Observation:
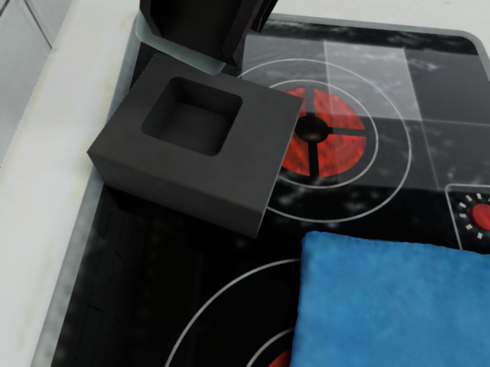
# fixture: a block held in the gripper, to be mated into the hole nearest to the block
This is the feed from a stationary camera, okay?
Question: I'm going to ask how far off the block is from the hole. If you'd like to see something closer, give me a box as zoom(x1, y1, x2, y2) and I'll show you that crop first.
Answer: zoom(100, 0, 320, 220)
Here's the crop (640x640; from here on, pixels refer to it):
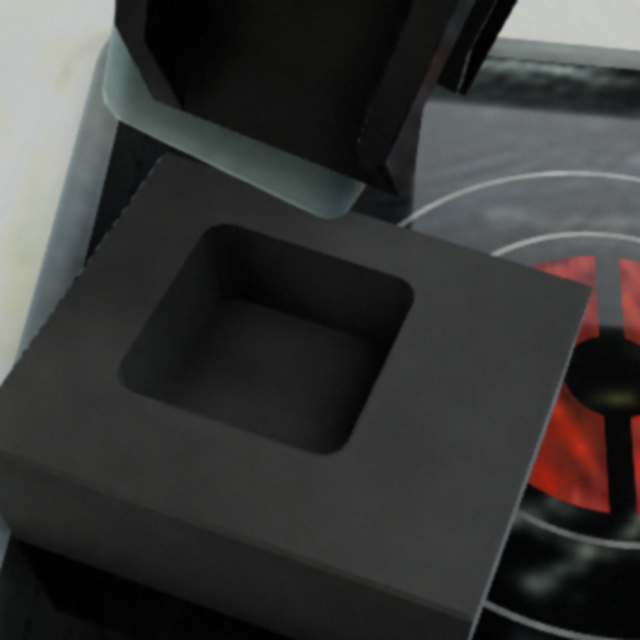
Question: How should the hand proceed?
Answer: Tilt the block's rear end 18° to the left and 12° toward the viewer, pivoting on its lower end. Then slide it straight in.
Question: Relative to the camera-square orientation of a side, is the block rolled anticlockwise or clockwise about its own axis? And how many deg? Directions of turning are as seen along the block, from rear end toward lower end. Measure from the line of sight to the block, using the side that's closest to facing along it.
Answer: clockwise, 13°
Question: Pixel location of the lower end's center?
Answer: (260, 128)
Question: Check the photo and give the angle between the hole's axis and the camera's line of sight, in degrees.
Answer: 40°
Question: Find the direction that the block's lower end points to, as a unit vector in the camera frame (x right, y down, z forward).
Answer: [-0.36, 0.64, 0.68]
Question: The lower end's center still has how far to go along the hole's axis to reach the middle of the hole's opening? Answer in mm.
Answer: 31.5 mm
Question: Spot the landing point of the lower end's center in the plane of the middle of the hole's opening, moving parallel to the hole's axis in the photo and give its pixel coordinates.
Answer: (276, 334)
